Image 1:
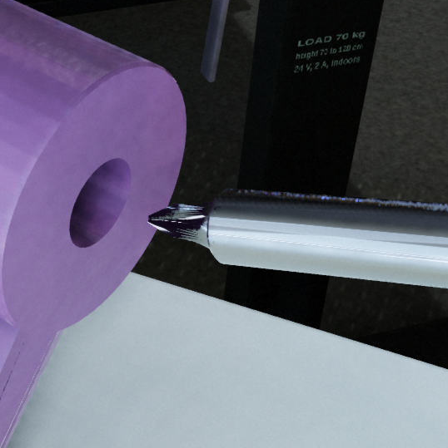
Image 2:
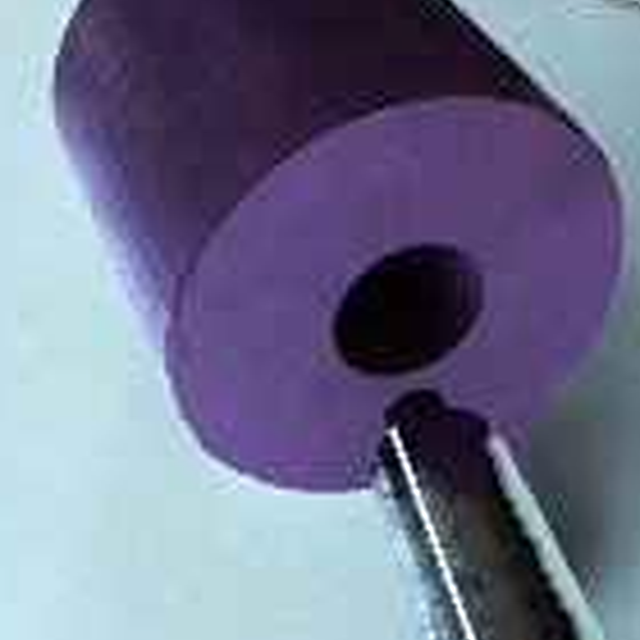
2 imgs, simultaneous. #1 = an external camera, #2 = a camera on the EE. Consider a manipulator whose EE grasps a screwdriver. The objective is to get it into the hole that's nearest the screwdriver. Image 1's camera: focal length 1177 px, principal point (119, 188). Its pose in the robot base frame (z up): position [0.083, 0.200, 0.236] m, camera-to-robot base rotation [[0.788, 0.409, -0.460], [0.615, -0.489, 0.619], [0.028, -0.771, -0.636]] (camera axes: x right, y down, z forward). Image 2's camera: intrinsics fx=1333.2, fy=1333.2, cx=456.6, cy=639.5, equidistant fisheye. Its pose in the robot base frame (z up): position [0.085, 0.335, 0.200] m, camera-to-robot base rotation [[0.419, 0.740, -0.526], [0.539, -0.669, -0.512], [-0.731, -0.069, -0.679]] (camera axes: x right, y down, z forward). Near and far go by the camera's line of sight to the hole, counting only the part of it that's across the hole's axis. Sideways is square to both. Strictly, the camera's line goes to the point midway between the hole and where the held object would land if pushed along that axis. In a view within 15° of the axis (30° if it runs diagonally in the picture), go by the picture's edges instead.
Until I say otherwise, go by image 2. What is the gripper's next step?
Swing the screwdriver's back end 4° right and 21° farther from the camera, pivoting on its leading end. Move the screwdriver 4 mm right and 2 mm farther from the camera. Then slide it straight in.
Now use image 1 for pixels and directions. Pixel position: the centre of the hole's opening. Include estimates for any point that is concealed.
(101, 203)
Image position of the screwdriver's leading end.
(149, 219)
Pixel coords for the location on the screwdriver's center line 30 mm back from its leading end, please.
(367, 238)
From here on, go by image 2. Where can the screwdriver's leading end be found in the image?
(408, 396)
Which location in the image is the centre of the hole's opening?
(410, 312)
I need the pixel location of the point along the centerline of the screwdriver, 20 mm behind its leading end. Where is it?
(466, 533)
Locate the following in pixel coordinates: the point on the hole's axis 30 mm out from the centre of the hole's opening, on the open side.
(586, 576)
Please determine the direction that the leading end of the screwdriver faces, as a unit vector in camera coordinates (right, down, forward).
[-0.21, -0.58, 0.78]
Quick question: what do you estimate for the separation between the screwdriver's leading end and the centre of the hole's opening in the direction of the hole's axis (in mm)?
10 mm
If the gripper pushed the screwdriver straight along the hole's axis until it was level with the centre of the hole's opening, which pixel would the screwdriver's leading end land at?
(361, 321)
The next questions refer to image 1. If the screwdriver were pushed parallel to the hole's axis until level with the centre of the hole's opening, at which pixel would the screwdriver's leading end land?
(92, 189)
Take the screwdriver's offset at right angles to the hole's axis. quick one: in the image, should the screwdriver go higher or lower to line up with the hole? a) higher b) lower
b
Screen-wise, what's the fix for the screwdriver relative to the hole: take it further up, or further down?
Take it further down on the screen.
